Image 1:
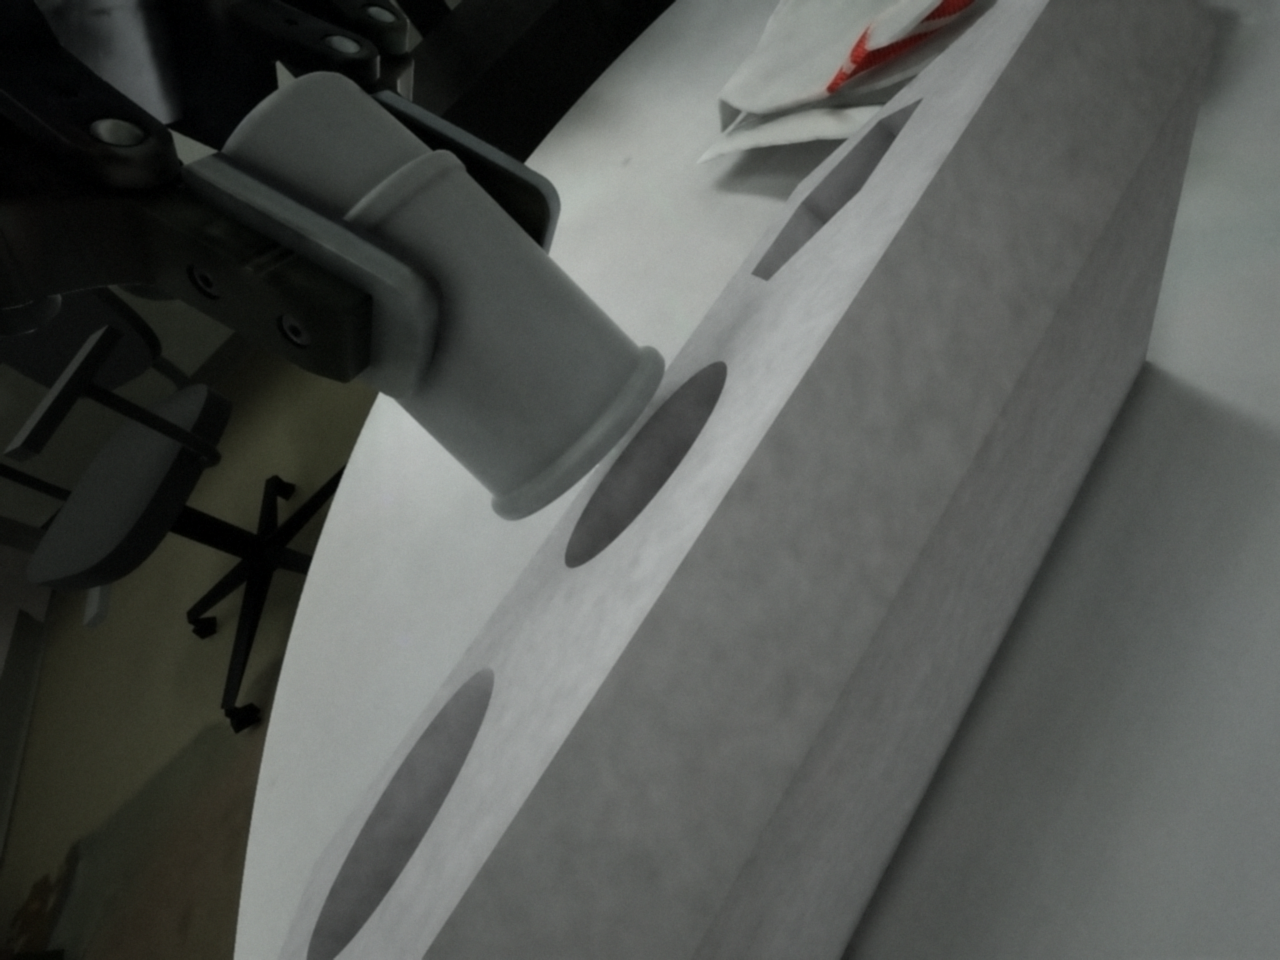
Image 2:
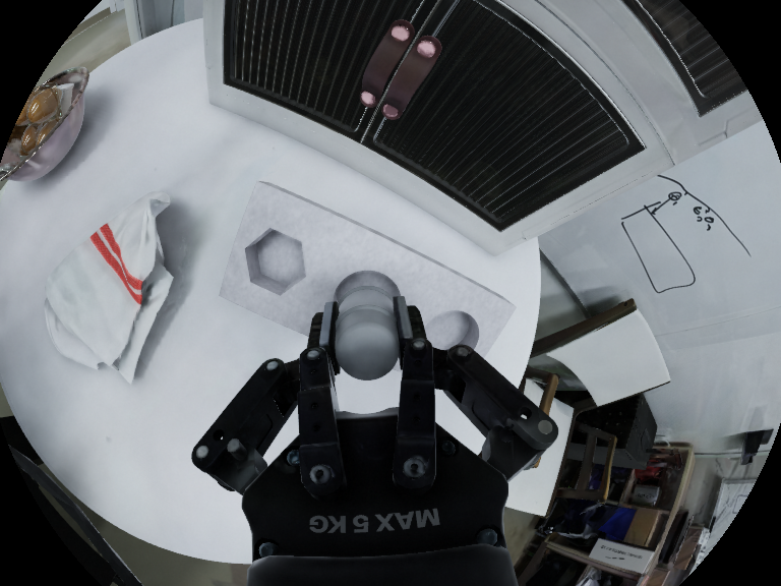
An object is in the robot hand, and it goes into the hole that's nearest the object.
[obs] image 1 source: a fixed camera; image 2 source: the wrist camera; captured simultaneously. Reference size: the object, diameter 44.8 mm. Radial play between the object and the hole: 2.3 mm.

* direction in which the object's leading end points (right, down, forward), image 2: [-0.09, -0.13, 0.99]
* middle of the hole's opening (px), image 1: (641, 461)
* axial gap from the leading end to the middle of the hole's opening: 11 mm
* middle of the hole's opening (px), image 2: (367, 303)
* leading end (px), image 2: (367, 317)
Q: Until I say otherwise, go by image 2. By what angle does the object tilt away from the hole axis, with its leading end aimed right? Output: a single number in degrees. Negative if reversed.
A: 0
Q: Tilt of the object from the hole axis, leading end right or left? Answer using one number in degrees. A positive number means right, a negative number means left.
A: 0
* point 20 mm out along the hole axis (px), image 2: (368, 314)
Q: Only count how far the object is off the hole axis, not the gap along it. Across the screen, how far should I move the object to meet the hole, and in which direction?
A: 1 mm to the right
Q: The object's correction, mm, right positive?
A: 1 mm
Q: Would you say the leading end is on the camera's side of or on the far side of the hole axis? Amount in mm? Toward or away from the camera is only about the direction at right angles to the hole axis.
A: far side, 6 mm
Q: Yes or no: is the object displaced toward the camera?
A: No
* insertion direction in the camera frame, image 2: [-0.10, -0.33, 0.94]
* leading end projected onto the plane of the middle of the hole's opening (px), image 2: (366, 311)
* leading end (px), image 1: (583, 438)
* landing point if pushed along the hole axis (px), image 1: (627, 471)
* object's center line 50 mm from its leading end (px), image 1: (380, 236)
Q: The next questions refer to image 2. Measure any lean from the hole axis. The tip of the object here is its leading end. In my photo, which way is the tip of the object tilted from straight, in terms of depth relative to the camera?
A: Away from the camera
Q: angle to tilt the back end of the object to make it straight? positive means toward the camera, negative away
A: -11°
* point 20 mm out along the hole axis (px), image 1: (558, 398)
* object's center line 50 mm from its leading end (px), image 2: (367, 338)
